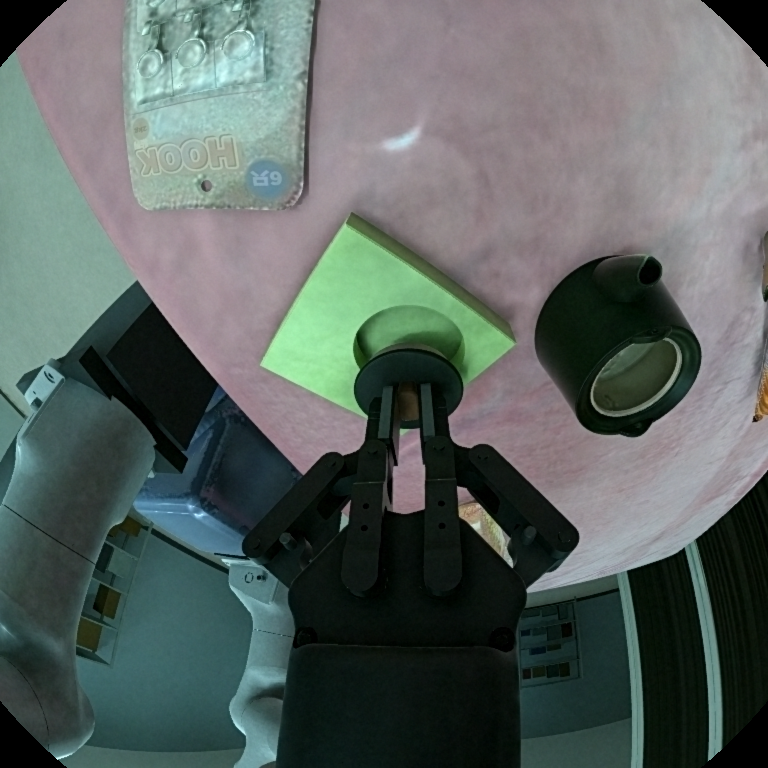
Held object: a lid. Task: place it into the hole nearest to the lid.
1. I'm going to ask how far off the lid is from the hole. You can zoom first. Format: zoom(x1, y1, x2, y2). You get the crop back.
zoom(300, 250, 490, 440)
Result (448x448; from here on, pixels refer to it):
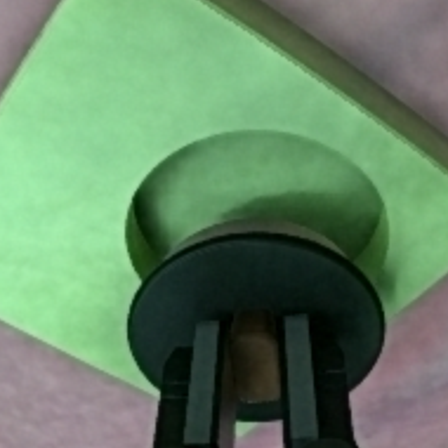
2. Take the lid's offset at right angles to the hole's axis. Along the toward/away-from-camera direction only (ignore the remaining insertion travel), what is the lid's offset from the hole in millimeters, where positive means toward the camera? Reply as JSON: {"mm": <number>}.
{"mm": -16}
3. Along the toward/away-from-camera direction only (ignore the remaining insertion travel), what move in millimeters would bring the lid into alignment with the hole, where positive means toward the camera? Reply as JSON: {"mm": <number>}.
{"mm": 16}
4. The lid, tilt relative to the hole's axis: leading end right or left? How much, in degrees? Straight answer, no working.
Left, 1°
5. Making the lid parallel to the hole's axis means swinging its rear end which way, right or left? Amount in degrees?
Left, 1°
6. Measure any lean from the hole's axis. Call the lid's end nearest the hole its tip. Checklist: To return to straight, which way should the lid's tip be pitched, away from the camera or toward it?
The tip should be pitched 2° toward the camera.
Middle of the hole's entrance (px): (257, 242)
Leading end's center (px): (255, 301)
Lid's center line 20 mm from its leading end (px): (256, 360)
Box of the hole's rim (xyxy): [125, 130, 389, 334]
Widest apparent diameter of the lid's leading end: 210 px
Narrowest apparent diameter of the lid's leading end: 156 px
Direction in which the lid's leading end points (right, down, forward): [0.04, -0.68, 0.73]
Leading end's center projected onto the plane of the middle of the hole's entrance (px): (255, 293)
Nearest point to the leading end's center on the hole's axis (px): (257, 250)
